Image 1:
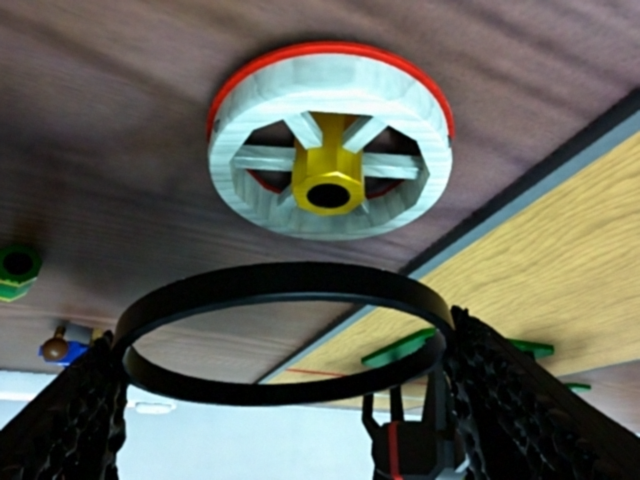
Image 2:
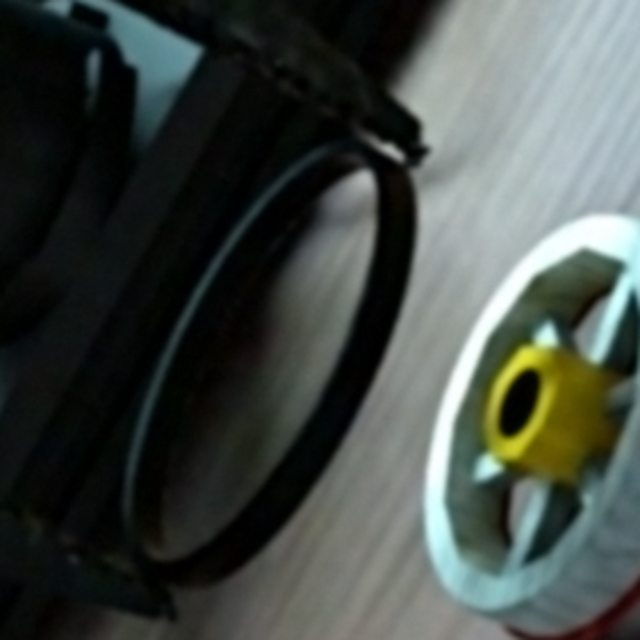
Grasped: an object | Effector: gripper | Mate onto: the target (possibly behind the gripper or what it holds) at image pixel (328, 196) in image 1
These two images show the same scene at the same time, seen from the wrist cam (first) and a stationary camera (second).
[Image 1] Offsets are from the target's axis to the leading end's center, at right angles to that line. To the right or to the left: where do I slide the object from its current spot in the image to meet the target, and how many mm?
To the right, 8 mm

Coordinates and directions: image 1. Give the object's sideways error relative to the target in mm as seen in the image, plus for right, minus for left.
-8 mm

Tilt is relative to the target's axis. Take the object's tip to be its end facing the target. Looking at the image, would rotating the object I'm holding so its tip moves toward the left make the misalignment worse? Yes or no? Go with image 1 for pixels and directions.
Yes

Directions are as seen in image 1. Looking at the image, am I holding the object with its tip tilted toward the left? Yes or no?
Yes

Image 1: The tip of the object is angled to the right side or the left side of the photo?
It is angled to the left side.

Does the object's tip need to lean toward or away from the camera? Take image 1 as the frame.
It needs to lean toward the camera.

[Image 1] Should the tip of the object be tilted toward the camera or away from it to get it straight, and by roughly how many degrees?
Toward the camera, 5°

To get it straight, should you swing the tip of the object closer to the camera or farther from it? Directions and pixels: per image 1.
closer

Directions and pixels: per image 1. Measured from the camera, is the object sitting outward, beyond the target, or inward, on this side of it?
Outward
